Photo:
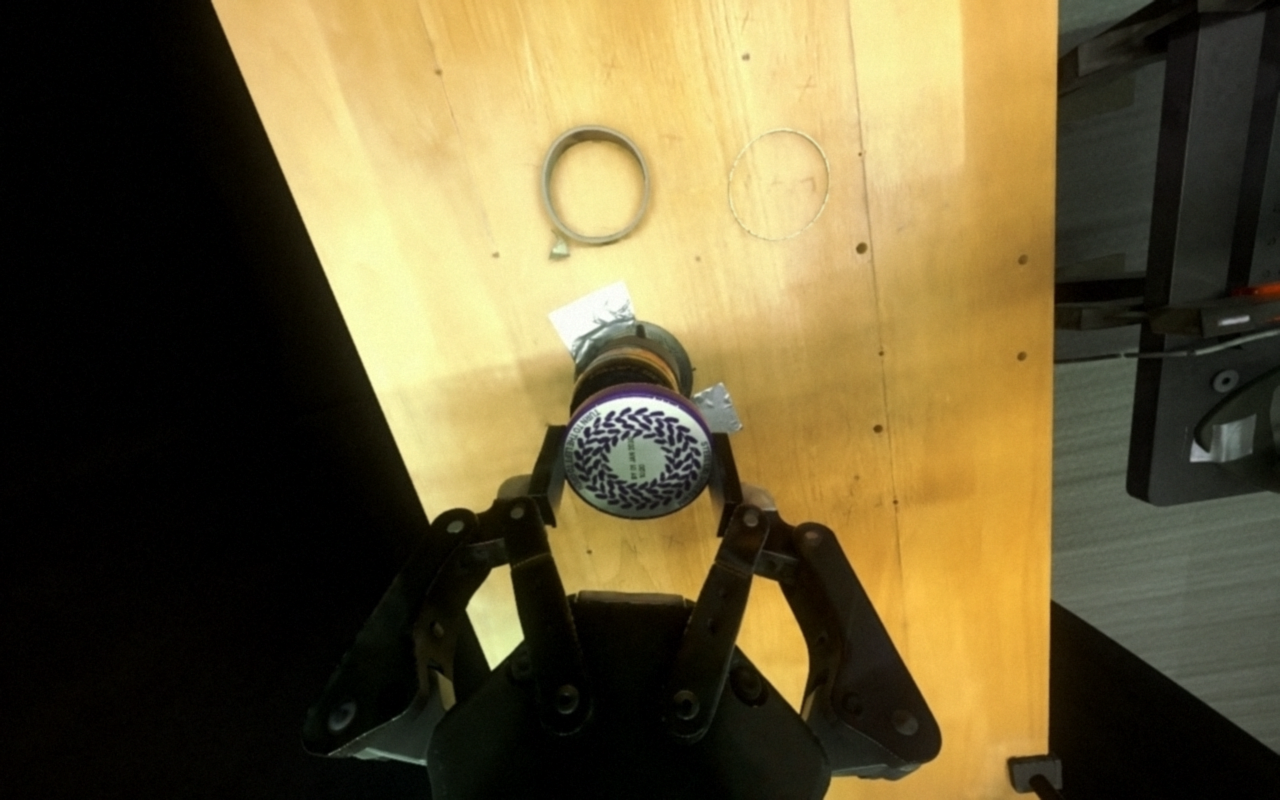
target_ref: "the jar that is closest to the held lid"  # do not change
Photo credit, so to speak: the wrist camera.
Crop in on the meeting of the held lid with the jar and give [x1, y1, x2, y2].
[490, 280, 780, 570]
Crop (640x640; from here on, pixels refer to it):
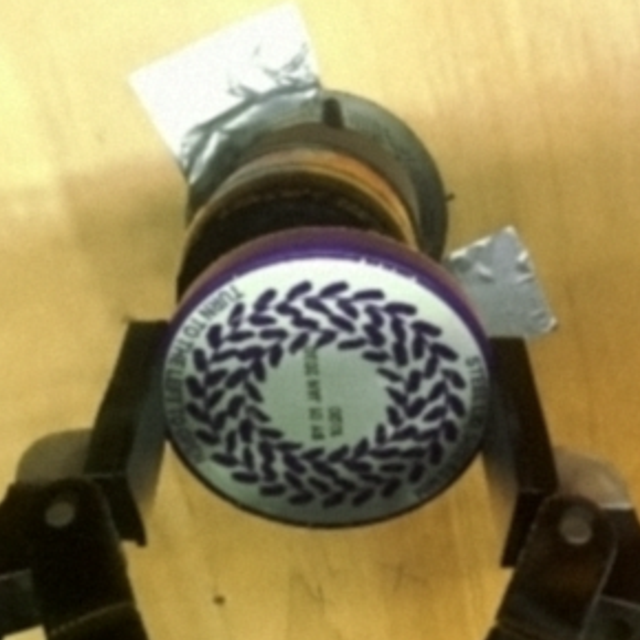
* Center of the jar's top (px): [290, 318]
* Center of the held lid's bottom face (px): [326, 373]
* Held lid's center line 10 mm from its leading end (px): [325, 403]
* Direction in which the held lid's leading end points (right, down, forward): [0.02, -0.45, 0.89]
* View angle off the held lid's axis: 34°
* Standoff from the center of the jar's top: 40.7 mm
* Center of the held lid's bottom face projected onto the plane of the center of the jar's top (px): [331, 314]

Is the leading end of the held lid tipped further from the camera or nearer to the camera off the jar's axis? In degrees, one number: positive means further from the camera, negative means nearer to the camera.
-13

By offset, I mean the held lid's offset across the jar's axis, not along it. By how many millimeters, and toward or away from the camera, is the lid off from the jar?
2.5 mm toward the camera.

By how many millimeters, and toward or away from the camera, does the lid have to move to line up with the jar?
2.5 mm away from the camera.

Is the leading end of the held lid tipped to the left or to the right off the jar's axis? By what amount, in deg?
Left, 2°
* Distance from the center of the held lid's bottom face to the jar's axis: 10.2 mm
